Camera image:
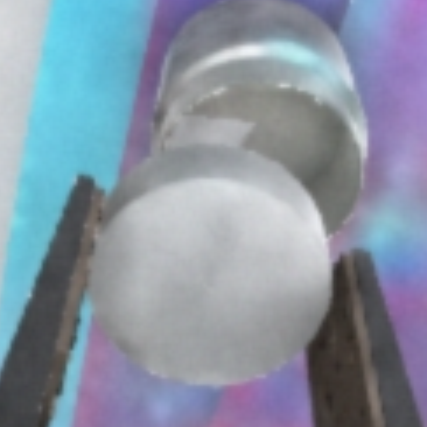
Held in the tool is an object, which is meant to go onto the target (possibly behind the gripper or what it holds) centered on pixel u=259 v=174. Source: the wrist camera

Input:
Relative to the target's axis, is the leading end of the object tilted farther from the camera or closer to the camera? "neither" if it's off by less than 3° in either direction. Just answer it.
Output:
neither
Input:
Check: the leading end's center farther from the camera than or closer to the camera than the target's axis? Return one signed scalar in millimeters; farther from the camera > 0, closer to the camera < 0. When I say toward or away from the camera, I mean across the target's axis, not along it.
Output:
13.5
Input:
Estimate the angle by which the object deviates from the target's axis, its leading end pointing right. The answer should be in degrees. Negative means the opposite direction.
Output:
-1
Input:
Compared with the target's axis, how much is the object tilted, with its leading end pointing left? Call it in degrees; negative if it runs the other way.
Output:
1
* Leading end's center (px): (208, 243)
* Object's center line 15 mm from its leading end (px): (208, 287)
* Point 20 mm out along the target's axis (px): (262, 226)
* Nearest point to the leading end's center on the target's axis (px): (260, 189)
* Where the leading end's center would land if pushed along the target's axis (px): (209, 227)
